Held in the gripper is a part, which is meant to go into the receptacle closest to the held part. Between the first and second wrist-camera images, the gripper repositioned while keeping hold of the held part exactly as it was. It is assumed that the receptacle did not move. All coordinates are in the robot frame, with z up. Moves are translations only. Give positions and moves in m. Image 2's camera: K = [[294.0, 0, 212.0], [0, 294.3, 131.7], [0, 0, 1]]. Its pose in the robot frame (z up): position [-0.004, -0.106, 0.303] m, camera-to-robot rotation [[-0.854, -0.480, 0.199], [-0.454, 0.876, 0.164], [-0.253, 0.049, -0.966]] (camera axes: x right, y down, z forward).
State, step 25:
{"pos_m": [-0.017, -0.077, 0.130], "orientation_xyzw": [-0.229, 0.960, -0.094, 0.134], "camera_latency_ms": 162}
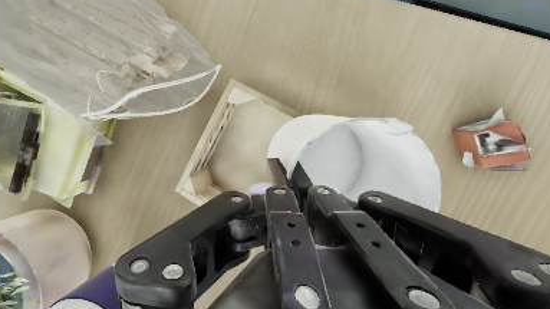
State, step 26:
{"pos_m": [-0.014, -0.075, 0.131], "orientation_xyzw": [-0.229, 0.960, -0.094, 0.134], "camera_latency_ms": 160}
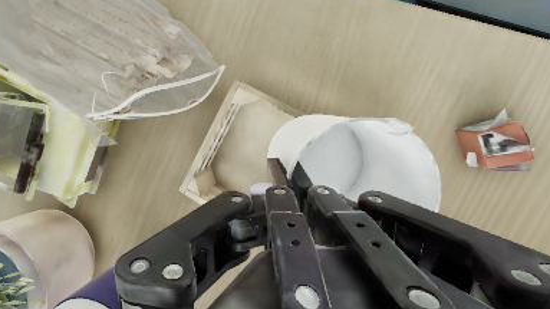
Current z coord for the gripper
0.131 m
